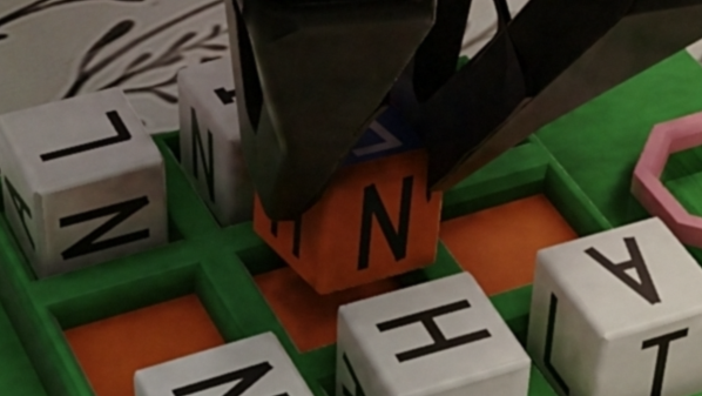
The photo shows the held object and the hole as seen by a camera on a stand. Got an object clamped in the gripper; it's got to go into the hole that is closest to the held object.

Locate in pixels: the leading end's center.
[343, 249]
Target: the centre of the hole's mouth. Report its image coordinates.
[339, 279]
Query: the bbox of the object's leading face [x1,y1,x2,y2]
[249, 202, 438, 300]
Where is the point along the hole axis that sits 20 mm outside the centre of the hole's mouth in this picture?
[342, 172]
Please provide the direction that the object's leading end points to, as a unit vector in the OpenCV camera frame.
[-0.07, 0.83, 0.56]
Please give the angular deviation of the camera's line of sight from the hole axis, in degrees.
48.4
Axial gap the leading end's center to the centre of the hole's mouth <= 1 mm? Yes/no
No
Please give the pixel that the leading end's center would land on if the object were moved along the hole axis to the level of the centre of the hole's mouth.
[342, 280]
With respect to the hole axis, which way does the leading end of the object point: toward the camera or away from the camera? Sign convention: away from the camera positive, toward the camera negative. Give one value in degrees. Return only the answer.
-9.2
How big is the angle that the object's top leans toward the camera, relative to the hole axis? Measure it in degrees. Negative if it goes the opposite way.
-9.2
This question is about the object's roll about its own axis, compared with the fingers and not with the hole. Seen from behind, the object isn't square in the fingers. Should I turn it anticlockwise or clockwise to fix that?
clockwise
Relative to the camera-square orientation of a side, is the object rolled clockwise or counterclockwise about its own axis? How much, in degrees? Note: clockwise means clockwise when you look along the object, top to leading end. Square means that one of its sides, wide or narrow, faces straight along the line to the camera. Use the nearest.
33.5° counterclockwise
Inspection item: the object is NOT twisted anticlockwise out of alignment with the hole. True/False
False
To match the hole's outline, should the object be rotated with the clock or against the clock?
with
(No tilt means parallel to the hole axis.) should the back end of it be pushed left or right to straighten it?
left
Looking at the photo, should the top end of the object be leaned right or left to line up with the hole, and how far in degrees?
Left, 2.6°
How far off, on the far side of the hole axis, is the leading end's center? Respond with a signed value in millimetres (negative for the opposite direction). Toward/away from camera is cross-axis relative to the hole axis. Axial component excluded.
-0.2
